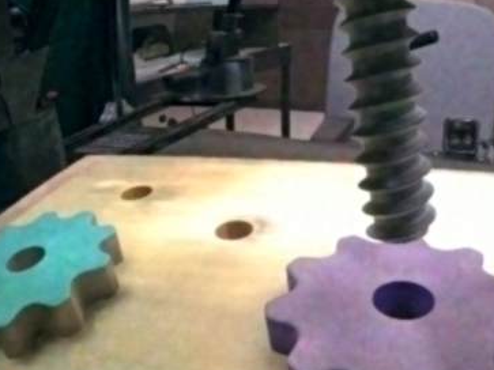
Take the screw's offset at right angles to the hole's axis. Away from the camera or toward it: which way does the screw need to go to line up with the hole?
away
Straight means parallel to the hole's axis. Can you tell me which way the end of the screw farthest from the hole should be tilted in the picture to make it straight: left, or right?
Right
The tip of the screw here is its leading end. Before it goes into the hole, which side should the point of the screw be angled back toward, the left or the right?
It should be angled back toward the left.
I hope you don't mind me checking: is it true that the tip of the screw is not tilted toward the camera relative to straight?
No
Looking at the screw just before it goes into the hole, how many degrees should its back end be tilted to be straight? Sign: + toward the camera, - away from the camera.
+3°
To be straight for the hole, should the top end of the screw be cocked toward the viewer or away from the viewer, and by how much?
Toward the viewer, 3°
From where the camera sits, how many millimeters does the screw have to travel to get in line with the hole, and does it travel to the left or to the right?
1.7 mm, to the right
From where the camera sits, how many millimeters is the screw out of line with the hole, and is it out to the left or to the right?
1.7 mm, to the left
